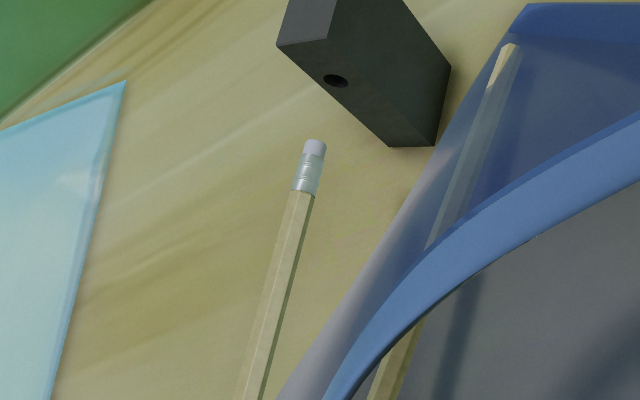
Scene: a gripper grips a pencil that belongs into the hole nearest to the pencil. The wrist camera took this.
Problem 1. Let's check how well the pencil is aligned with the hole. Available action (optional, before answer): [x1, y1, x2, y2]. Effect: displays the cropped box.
[260, 10, 490, 240]
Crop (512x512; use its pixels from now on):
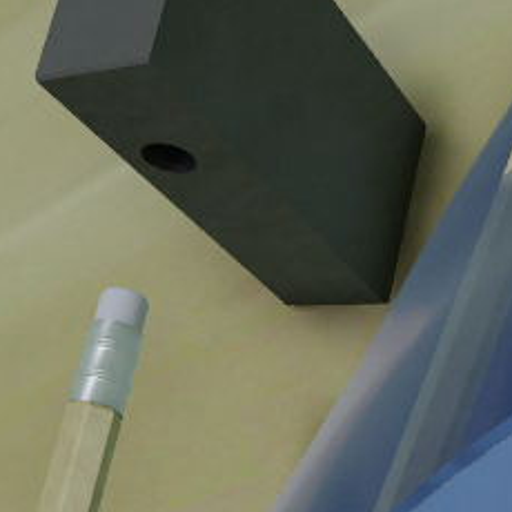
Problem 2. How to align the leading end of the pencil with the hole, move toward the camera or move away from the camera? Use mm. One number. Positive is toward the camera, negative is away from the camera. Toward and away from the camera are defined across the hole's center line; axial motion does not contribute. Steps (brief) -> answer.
Leading end at (126, 296), hole at (168, 158)
Gap along the axis ≈ 25.0 mm
Pushed straight in, it lands at (168, 142)
Its miss has a component of 15.7 px toward the camera
Scale that way ≈ 3.09 px/mm
Offset = 15.7 / 3.09 = 5.1 mm
Answer: -5.1
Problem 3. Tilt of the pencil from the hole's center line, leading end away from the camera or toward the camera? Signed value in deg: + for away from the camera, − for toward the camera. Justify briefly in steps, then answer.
Leading end at (126, 296)
30 mm back along its center line: (72, 493)
If it were straight, that would be at (71, 496)
The difference has a component of 2.7 px toward the camera
At about 1.43 px/mm, that's 2.7 / 1.43 = 1.9 mm
Its tail end leans asin(1.9 / 30) = 4° that way, so its leading end points away from the camera
Answer: 4
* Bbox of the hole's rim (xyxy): [140, 143, 196, 173]
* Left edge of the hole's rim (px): (140, 150)
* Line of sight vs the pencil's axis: 66 degrees
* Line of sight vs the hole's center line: 63 degrees
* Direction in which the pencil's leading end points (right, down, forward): [0.24, -0.92, 0.32]
